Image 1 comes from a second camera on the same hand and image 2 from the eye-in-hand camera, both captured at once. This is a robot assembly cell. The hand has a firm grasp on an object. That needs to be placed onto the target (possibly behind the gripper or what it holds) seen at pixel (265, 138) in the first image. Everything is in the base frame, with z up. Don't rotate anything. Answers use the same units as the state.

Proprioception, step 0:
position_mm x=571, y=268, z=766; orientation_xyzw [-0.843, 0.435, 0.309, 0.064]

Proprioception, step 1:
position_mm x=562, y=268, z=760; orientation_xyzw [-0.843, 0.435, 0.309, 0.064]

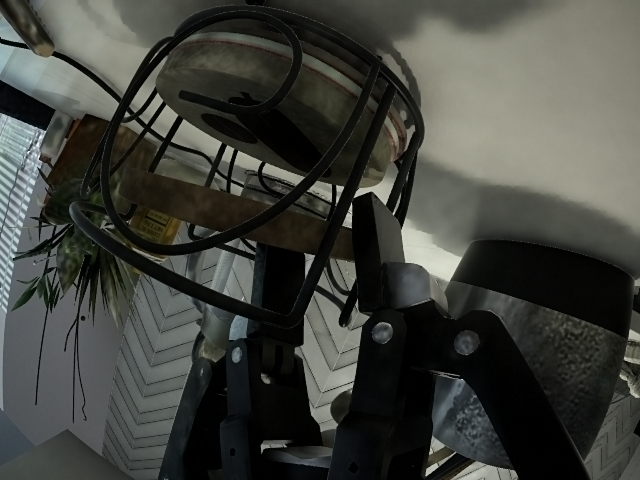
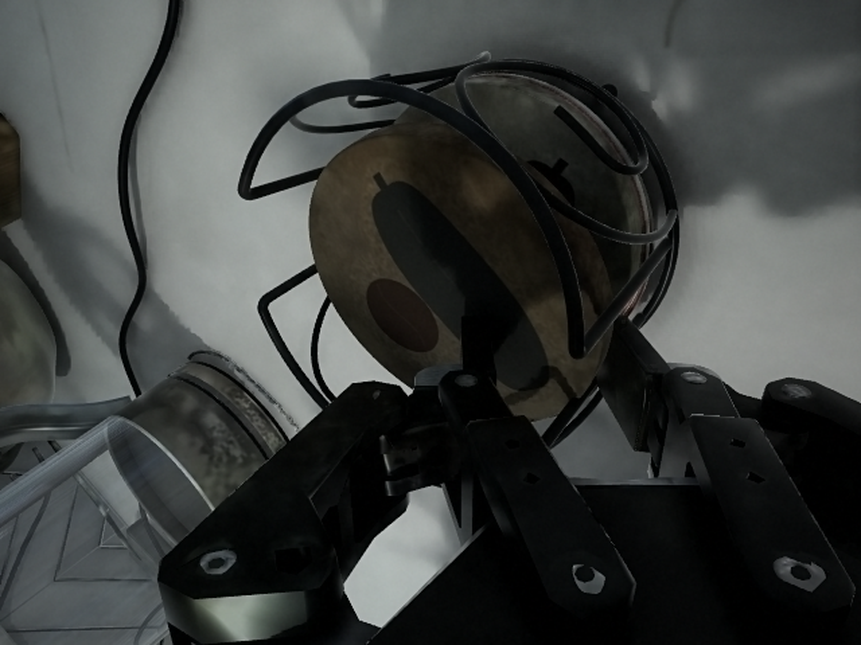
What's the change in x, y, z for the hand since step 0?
x=-9, y=0, z=-6
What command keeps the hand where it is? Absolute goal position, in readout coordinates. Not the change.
x=562, y=268, z=760
